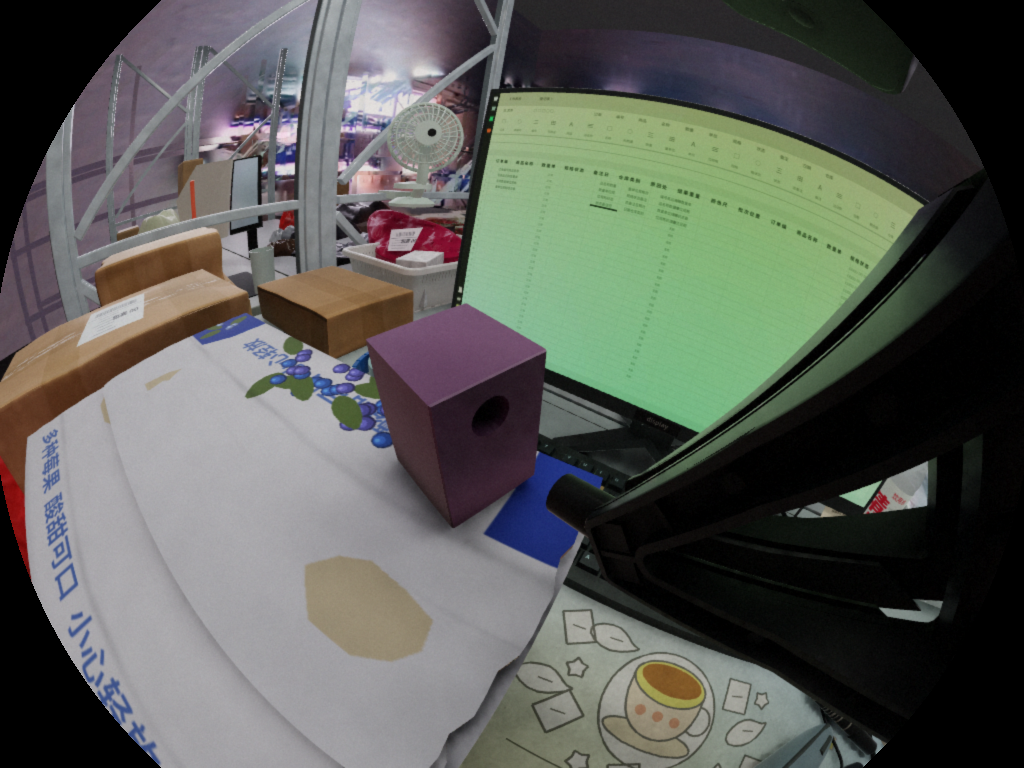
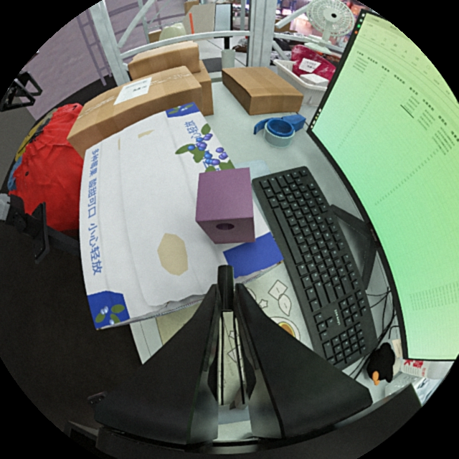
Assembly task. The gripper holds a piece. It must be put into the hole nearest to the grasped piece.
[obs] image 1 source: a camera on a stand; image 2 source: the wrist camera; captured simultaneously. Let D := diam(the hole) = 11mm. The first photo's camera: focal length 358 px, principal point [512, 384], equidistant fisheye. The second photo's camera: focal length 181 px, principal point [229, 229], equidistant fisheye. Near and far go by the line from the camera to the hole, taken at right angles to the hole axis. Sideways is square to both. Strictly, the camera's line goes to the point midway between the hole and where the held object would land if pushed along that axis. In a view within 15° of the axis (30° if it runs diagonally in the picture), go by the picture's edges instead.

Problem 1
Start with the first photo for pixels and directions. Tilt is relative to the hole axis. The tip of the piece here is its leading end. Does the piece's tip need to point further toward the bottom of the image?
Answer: No
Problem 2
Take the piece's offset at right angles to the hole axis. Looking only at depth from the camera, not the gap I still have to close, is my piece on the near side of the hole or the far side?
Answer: It's on the far side.
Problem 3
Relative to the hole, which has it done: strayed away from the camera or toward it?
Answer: away
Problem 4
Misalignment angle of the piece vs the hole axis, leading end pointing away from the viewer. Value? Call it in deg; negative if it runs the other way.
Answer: 9
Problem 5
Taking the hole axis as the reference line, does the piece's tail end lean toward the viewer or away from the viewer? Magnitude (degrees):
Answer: 9° toward
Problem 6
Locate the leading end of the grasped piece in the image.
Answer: [560, 492]
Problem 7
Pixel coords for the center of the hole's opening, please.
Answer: [491, 416]
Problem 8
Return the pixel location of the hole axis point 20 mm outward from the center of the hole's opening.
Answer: [552, 468]
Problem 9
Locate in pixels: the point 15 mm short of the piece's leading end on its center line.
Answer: [620, 528]
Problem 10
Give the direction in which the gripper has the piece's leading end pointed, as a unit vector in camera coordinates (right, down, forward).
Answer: [-0.67, -0.29, 0.68]
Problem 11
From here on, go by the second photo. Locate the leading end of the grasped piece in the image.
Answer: [225, 267]
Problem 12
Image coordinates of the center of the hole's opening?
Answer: [225, 226]
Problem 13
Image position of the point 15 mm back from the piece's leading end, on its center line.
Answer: [225, 292]
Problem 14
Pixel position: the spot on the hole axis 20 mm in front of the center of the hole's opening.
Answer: [225, 259]
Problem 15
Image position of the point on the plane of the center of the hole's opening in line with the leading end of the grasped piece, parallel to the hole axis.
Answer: [225, 229]
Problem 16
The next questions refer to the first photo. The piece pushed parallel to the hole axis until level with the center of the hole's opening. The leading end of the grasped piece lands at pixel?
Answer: [489, 430]
